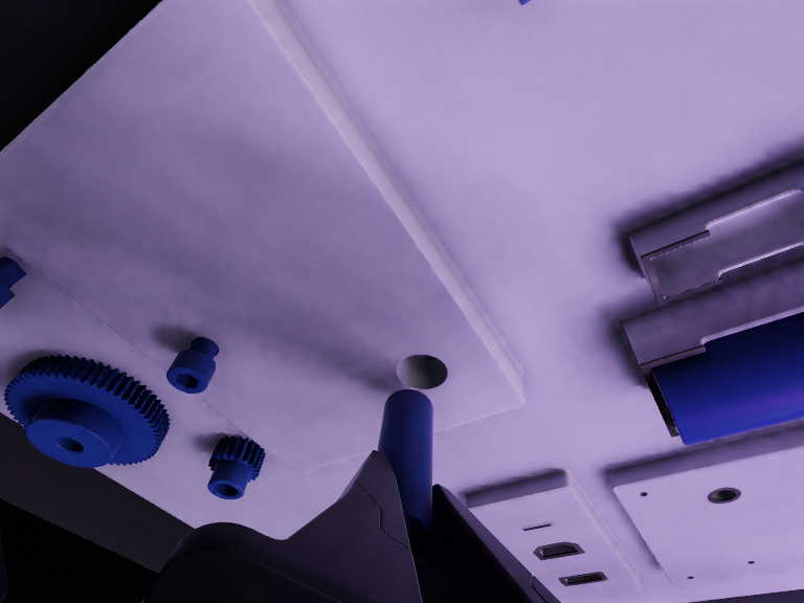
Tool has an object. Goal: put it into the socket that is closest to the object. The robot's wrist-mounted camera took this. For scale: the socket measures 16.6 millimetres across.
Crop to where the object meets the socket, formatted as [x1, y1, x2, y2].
[290, 323, 570, 603]
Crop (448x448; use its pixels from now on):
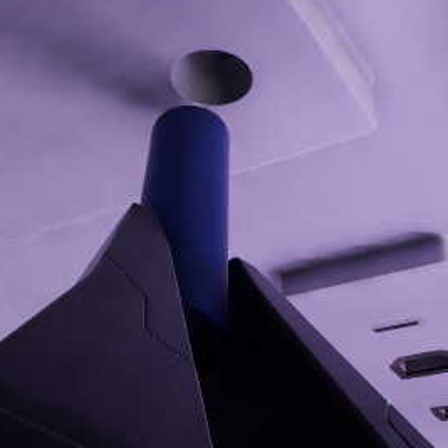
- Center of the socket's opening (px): (211, 79)
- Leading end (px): (190, 136)
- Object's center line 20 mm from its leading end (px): (184, 205)
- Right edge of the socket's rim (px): (252, 82)
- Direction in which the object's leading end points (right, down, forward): [0.07, -0.41, 0.91]
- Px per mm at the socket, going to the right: 4.8

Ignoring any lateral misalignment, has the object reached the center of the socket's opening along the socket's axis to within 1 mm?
No
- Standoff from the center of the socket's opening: 1.02 cm
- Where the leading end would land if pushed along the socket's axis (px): (193, 98)

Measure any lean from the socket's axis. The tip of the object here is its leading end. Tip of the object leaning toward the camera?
No

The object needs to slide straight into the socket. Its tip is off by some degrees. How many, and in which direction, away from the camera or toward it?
14.9 degrees, away from the camera.

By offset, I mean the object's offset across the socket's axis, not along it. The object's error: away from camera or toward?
Away from the camera.
